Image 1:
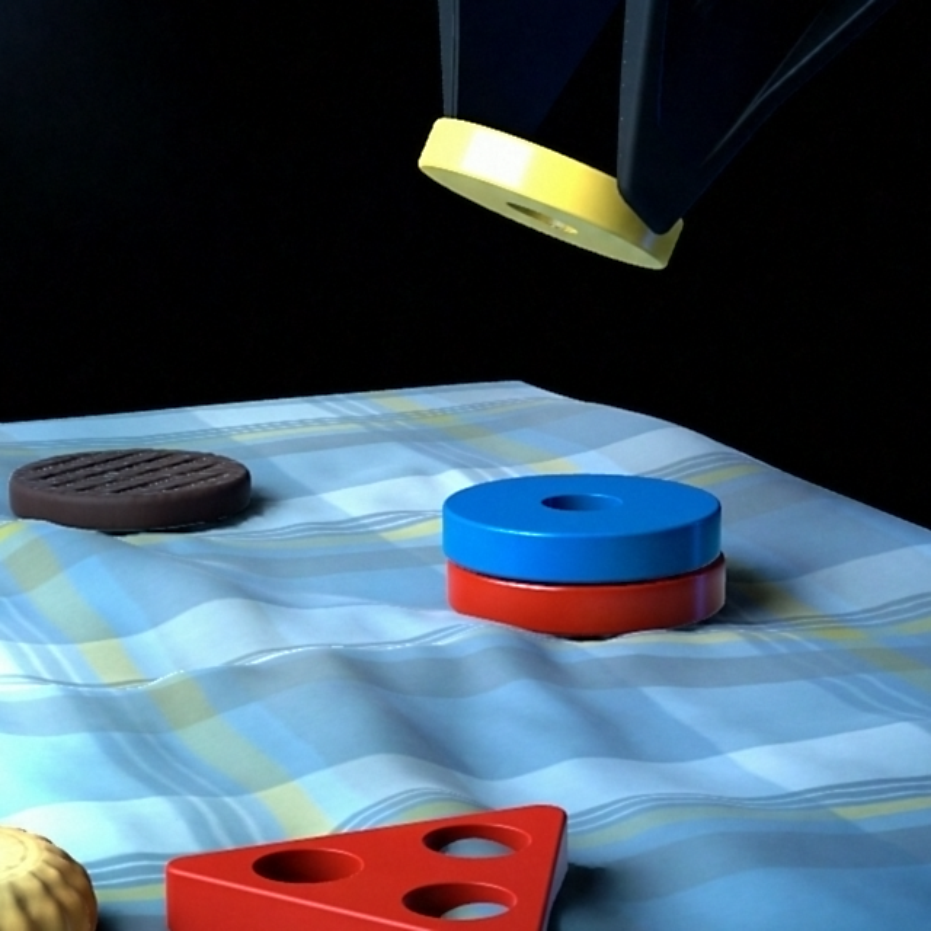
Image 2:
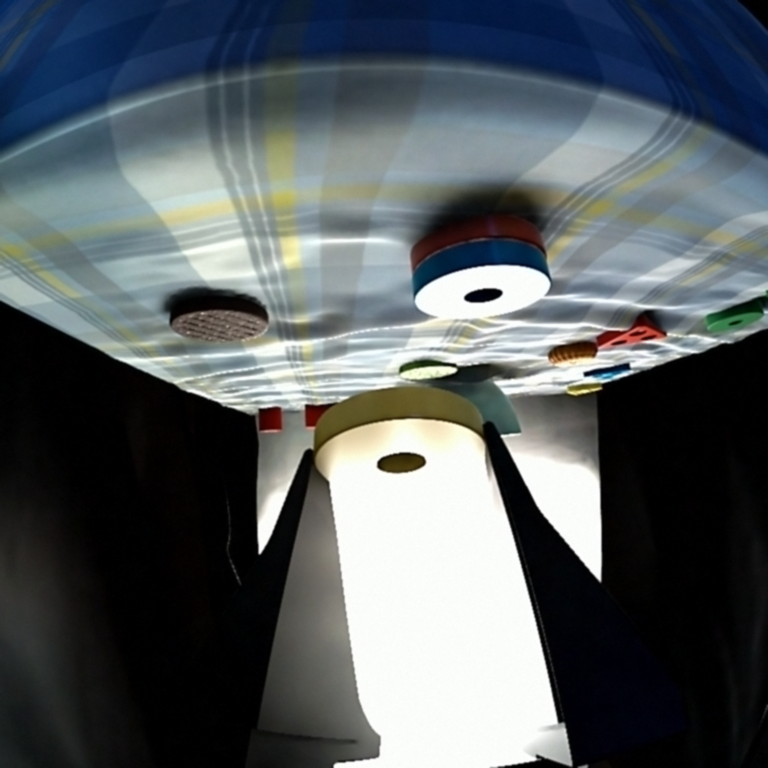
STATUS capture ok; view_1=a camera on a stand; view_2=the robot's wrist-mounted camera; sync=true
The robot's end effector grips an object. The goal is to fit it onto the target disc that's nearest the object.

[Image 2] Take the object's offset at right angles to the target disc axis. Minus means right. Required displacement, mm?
-29.0 mm
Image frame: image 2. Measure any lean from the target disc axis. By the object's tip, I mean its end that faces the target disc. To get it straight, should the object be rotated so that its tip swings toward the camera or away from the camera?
Toward the camera
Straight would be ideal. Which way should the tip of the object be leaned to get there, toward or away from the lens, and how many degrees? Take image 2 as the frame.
Toward the lens, 26°
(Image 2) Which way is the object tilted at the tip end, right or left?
Left
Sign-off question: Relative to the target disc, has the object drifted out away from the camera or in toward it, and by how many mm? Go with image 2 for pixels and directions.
In toward the camera, 14.8 mm
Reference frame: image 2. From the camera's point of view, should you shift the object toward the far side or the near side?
The far side
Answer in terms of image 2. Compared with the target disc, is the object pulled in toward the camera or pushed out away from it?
Pulled in
